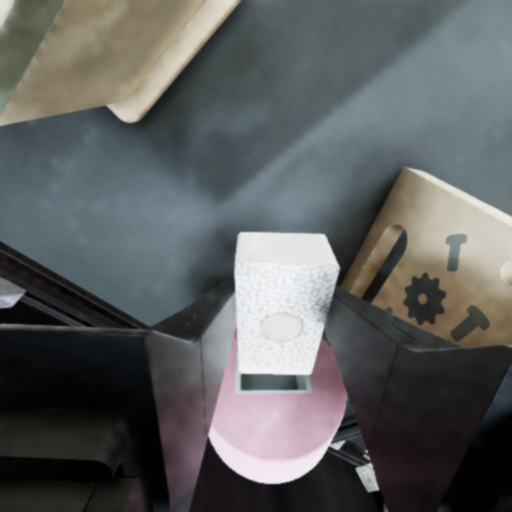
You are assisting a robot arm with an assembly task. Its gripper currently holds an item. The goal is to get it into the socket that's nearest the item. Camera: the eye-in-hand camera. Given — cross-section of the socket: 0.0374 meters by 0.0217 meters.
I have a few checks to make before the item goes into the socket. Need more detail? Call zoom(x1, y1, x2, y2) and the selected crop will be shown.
zoom(170, 210, 400, 440)
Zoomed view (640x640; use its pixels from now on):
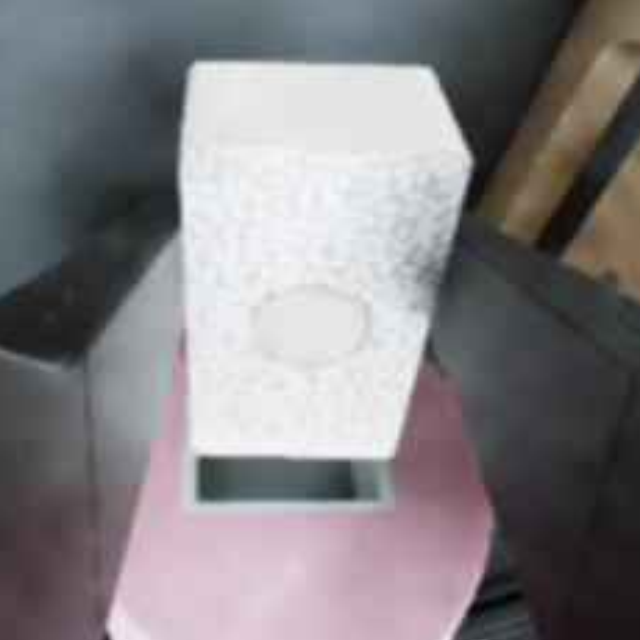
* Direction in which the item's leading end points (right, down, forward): [-0.02, 0.81, 0.58]
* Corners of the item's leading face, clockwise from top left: [198, 356], [375, 360], [392, 461], [190, 455]
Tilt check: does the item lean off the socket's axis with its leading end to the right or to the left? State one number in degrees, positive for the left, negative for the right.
0
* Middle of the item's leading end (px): [289, 405]
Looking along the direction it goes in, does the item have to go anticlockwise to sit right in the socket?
Yes
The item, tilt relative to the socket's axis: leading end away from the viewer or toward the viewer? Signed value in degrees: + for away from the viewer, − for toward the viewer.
0
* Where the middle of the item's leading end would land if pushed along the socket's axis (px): [282, 459]
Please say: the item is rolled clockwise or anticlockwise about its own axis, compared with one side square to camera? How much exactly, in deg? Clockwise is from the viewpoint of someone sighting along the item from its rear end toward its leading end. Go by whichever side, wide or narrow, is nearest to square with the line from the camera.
Anticlockwise, 8°
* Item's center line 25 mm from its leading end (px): [298, 320]
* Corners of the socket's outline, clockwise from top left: [196, 402], [362, 401], [380, 500], [193, 502]
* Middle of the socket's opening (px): [283, 449]
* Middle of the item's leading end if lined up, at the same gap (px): [289, 394]
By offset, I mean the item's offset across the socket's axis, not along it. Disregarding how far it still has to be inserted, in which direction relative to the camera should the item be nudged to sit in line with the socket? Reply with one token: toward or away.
away
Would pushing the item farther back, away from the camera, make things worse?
No
